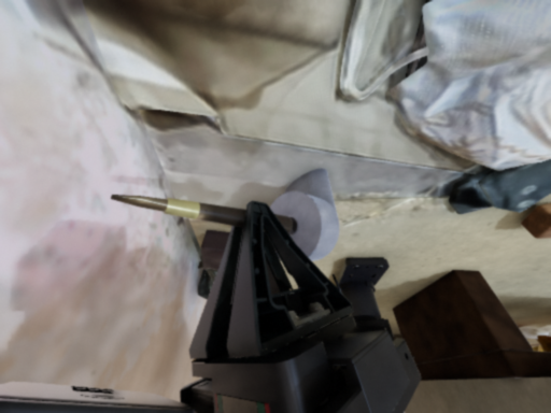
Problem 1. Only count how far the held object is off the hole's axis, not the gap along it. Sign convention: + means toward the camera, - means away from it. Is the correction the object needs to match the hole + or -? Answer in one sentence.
The correction is -.
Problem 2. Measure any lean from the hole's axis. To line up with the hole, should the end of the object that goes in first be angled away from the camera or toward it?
away
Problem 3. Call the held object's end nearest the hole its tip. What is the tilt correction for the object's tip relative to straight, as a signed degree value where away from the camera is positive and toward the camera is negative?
+6.5°
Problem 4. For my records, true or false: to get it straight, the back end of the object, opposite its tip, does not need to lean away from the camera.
True
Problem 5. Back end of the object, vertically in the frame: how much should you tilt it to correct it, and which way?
2.1°, down
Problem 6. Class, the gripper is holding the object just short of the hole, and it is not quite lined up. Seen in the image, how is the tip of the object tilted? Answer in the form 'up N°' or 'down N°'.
down 2.1°
